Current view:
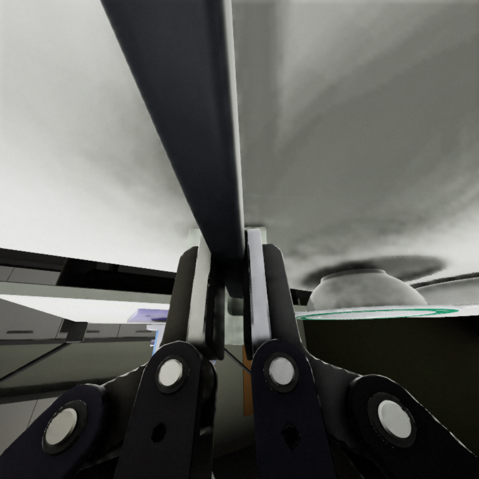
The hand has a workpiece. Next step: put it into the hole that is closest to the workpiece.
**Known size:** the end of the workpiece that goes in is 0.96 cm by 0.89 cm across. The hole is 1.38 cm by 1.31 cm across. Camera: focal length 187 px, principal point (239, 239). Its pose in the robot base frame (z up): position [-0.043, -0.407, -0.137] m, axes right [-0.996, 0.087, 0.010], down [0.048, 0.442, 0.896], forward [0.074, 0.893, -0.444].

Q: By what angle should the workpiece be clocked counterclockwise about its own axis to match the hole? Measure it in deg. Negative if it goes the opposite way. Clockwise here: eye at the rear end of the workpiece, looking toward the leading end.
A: 5
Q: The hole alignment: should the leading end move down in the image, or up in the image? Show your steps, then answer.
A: Leading end at (238, 290), hole at (239, 303)
Gap along the axis ≈ 10.0 mm
Pushed straight in, it lands at (240, 293)
Its miss has a component of 9.3 px up in the image
Scale that way ≈ 1.85 px/mm
Offset = 9.3 / 1.85 = 5.0 mm
=> down
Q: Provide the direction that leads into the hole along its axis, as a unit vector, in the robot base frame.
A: [0.00, 1.00, 0.00]
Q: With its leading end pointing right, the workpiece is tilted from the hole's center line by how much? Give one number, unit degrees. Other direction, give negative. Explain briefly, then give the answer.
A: Leading end at (238, 290)
50 mm back along its center line: (226, 239)
If it were straight, that would be at (221, 254)
The difference has a component of 3.7 px right
At about 3.46 px/mm, that's 3.7 / 3.46 = 1.1 mm
Its rear end leans asin(1.1 / 50) = 1° that way, so its leading end points left
=> -1
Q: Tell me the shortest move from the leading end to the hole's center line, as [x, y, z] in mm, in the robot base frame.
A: [0.2, 0.0, 5.0]
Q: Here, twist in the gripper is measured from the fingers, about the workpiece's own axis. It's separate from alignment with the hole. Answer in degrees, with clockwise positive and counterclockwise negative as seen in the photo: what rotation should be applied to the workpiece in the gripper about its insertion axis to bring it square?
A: -8°
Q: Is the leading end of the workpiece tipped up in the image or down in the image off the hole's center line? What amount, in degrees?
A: down, 5 deg
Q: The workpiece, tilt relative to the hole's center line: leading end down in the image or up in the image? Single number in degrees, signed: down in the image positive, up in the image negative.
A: 5
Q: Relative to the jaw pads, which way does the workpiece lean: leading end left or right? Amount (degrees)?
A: 0 deg
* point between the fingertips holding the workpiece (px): (232, 246)
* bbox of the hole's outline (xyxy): [227, 291, 252, 315]
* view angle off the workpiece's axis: 17 deg
